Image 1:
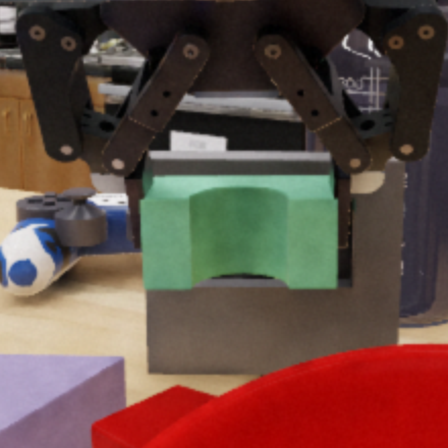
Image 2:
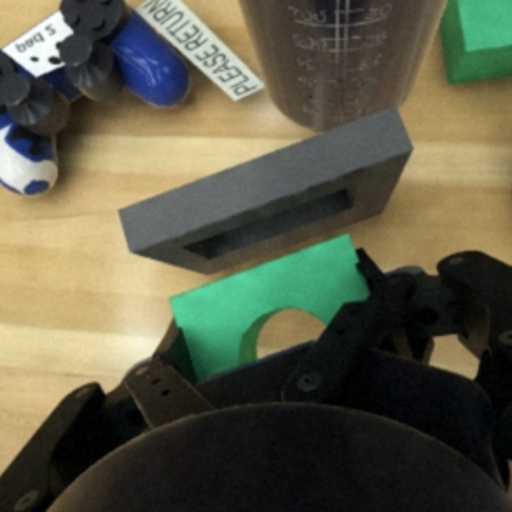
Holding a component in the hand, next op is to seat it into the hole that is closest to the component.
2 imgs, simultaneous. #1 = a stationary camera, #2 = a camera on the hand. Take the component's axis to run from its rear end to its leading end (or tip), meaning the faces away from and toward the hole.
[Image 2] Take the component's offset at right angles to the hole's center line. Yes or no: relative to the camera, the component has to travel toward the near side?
No
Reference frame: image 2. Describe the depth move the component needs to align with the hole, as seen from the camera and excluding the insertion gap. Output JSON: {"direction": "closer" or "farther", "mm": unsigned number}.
{"direction": "farther", "mm": 16}
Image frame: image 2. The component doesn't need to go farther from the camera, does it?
Yes, it does.
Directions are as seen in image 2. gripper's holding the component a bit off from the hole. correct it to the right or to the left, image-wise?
to the right
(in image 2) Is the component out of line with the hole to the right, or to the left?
left
